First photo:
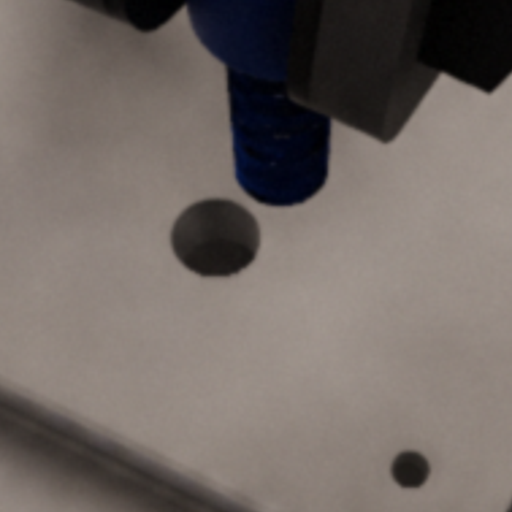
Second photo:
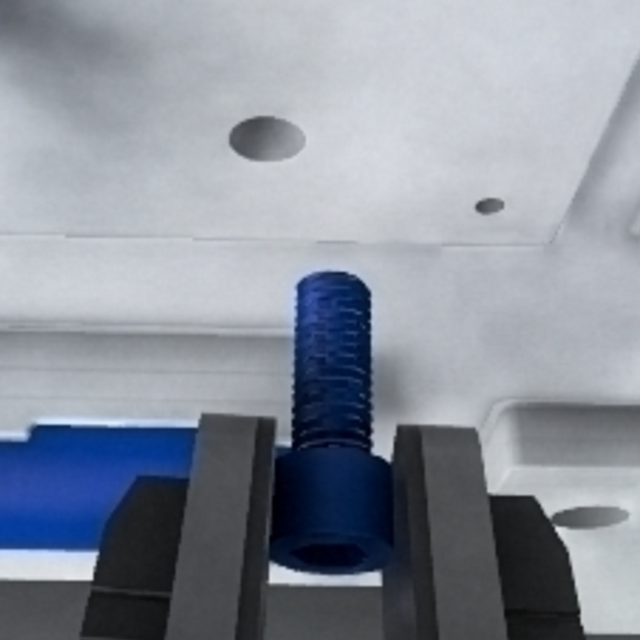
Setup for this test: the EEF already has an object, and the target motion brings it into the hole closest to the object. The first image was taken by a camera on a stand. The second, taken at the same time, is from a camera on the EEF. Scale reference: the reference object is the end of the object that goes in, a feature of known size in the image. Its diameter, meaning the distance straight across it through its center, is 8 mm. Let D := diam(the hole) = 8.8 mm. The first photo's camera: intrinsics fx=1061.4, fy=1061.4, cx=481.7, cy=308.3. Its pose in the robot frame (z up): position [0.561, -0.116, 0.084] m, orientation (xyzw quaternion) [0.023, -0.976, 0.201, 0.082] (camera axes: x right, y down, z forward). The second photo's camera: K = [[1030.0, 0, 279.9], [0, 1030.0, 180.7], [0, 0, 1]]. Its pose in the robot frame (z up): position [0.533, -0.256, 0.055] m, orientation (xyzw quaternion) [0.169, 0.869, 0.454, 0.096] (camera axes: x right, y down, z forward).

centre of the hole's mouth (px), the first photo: (216, 237)
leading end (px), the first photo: (282, 169)
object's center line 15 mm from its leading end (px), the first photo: (280, 59)
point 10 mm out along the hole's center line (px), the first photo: (210, 190)
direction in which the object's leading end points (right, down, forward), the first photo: [-0.16, 0.43, 0.89]
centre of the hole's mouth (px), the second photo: (267, 141)
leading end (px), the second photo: (333, 289)
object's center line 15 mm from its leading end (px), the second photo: (332, 420)
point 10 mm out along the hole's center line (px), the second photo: (265, 211)
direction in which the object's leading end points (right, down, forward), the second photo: [0.04, -0.80, 0.60]
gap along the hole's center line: 20.0 mm
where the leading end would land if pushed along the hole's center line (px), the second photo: (330, 140)
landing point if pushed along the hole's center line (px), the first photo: (282, 266)

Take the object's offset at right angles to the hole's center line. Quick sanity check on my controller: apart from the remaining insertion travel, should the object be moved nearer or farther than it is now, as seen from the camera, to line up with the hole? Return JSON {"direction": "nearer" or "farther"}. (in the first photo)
{"direction": "farther"}

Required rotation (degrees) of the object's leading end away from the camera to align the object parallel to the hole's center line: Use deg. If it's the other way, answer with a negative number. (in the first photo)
3

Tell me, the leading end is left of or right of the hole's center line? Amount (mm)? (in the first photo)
6.5 mm right
